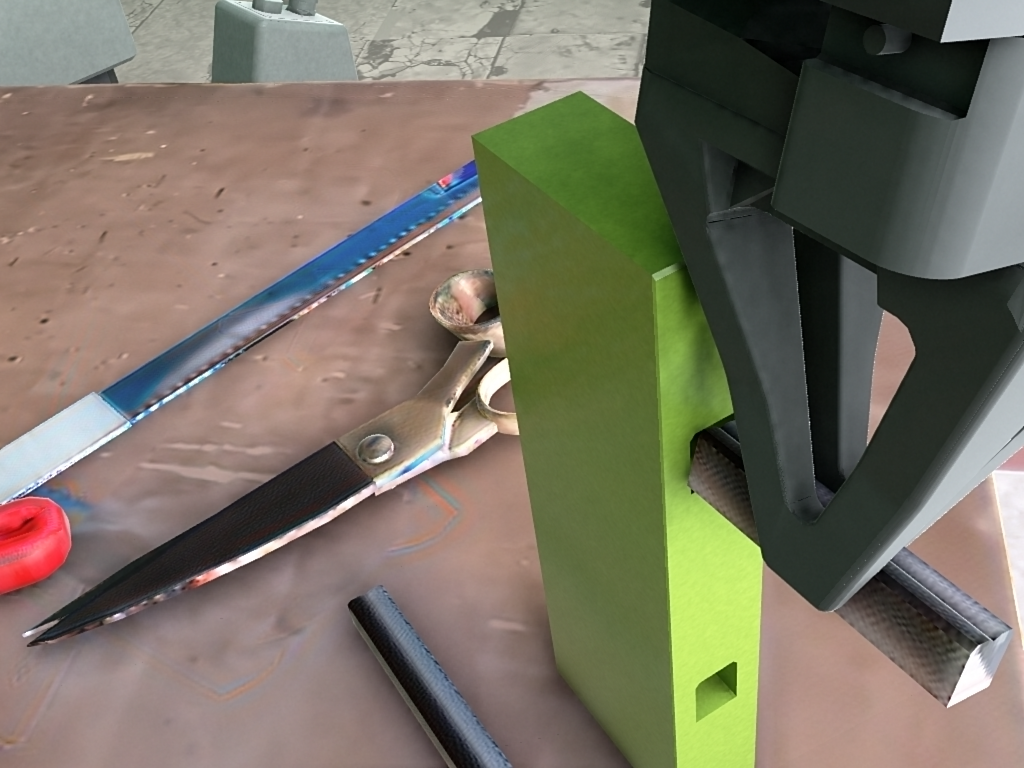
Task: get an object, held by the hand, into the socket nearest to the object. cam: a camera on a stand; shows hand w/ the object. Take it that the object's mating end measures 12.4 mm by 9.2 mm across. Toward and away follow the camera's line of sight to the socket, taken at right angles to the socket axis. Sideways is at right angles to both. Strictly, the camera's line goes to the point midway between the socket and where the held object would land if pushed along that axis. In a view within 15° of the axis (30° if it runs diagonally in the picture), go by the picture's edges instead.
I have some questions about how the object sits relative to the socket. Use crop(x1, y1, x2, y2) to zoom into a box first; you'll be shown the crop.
crop(620, 340, 800, 520)
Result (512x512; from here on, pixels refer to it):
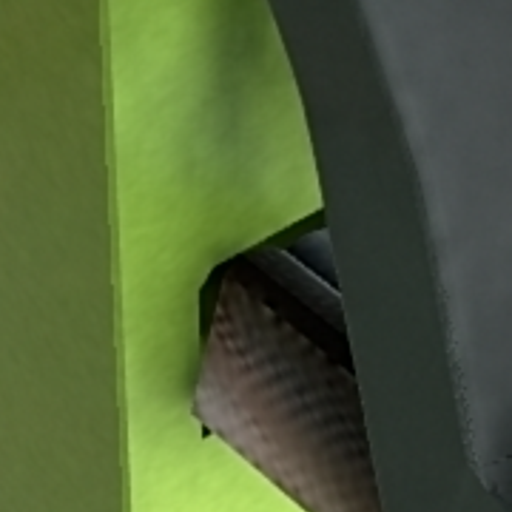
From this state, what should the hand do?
Twist the object 16.5 degrees anticlockwise, as seen from its back end. Shift the object 2.3 mm away from the viewer. Then guide it straight in.
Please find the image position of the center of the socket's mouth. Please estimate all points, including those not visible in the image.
(273, 318)
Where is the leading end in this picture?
(267, 318)
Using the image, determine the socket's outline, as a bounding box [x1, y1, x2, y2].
[198, 192, 348, 440]
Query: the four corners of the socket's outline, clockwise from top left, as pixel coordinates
(198, 275), (348, 192), (344, 358), (201, 440)
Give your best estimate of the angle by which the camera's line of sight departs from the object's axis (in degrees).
56.4
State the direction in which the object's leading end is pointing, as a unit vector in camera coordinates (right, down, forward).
[-0.53, -0.50, 0.68]
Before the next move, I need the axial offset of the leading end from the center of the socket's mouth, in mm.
1.2
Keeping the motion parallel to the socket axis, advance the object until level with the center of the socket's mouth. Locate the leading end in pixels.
(255, 307)
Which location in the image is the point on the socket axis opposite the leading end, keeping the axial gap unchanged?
(285, 329)
